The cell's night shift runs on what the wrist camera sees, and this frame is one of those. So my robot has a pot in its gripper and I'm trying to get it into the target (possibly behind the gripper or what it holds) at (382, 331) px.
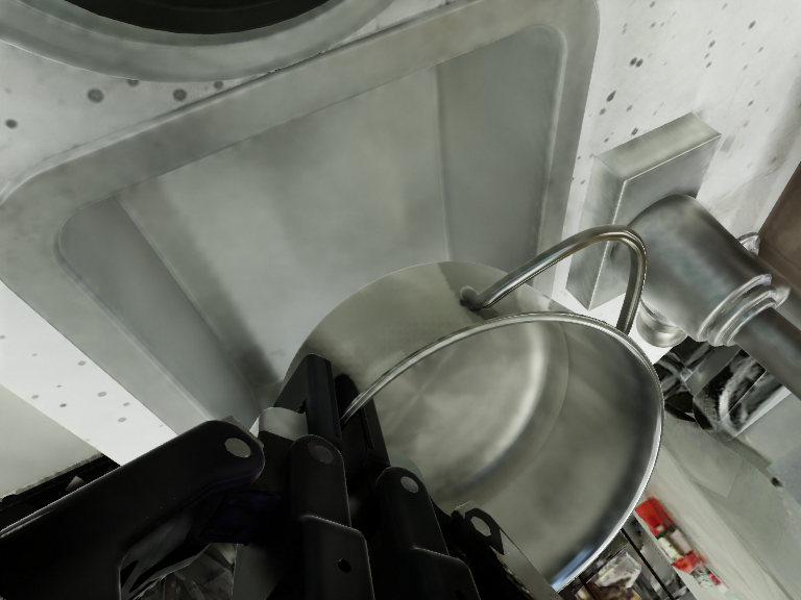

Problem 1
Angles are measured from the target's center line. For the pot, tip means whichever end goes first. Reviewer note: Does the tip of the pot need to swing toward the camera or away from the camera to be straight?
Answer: The tip needs to swing 23.7° toward the camera.
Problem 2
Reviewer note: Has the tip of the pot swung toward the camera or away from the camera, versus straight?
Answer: The tip has swung 23.7° away from the camera.
